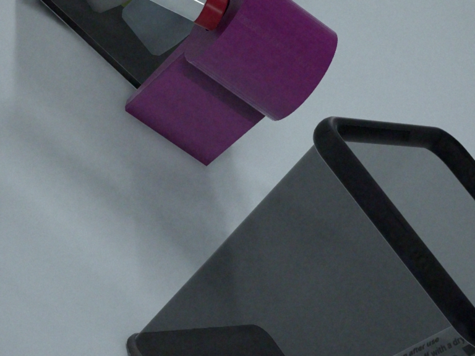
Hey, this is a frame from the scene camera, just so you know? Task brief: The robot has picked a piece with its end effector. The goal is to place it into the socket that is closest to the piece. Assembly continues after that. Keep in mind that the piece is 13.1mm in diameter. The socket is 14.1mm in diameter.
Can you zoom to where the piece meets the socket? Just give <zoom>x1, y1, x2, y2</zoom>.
<zoom>150, 0, 250, 100</zoom>
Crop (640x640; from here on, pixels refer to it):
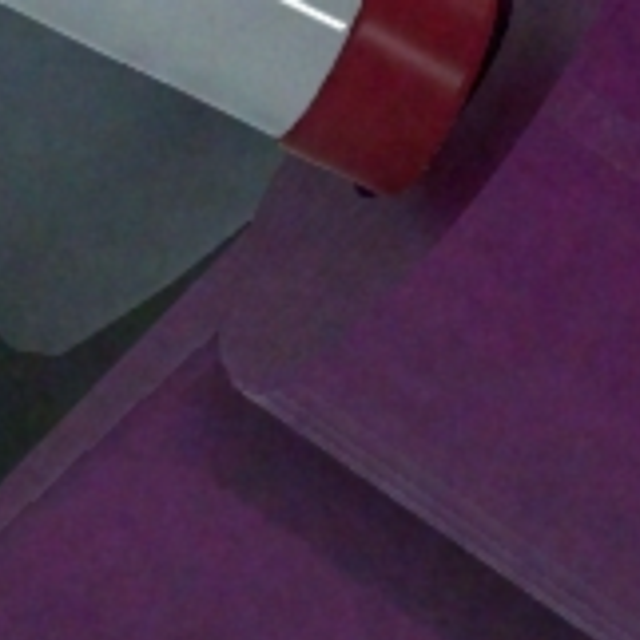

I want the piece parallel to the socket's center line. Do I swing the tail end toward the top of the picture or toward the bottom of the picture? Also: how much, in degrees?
Up, 9.5 degrees

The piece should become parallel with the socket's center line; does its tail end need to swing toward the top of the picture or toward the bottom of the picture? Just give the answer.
Up

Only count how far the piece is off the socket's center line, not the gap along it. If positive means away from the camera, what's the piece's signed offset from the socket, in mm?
-9.0 mm

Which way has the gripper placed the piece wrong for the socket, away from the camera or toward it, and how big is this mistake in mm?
Toward the camera, 9.0 mm.

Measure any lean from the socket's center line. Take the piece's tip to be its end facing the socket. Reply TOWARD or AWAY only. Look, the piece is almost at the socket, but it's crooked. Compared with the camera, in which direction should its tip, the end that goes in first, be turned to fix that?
AWAY

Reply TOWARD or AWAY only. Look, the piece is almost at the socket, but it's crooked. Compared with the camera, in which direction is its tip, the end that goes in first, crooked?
TOWARD
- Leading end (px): (445, 93)
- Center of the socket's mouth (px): (433, 92)
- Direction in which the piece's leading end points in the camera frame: [0.88, 0.41, 0.24]
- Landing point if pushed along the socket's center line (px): (473, 113)
